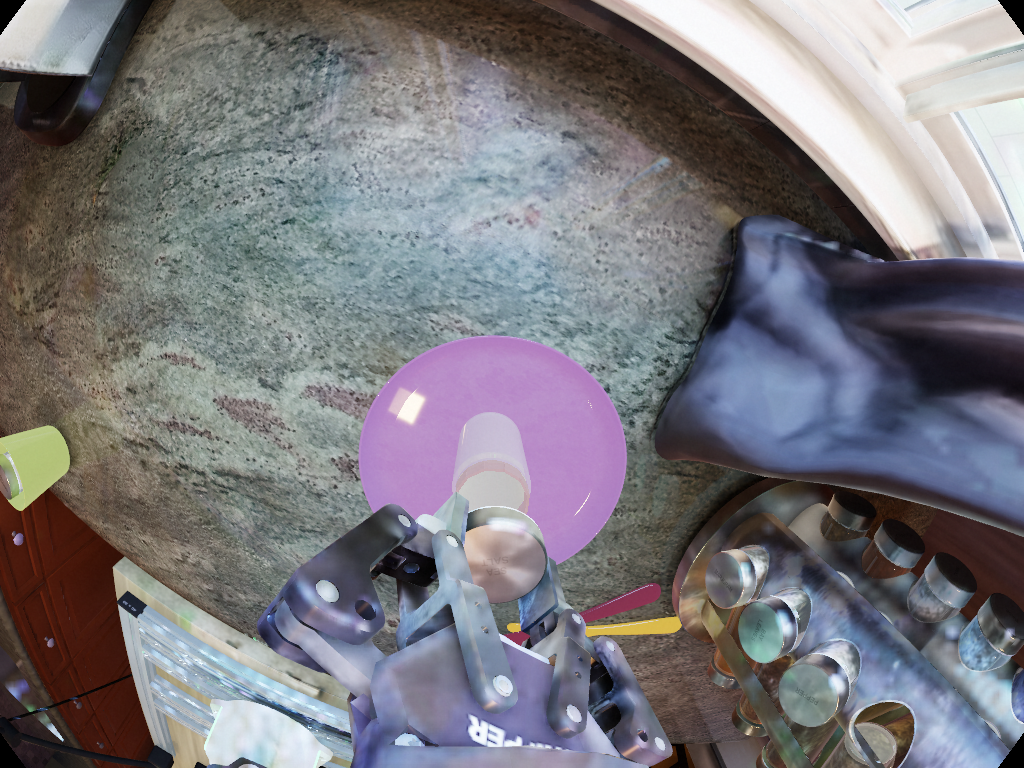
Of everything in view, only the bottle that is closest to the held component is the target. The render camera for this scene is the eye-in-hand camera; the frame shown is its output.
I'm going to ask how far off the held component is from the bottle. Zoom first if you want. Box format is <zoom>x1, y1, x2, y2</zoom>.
<zoom>390, 450, 600, 660</zoom>
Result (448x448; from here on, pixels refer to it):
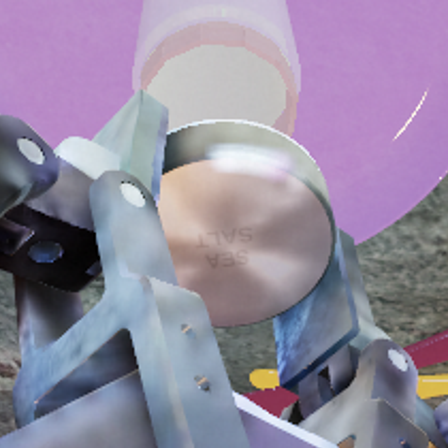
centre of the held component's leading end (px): (222, 209)
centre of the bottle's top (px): (217, 110)
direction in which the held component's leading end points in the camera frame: [-0.08, -0.21, 0.97]
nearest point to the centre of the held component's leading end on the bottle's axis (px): (220, 185)
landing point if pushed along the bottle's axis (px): (219, 133)
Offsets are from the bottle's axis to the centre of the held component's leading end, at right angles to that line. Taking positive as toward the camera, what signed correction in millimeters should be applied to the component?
+6 mm
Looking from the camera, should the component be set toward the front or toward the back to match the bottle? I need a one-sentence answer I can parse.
It should be set toward the front.
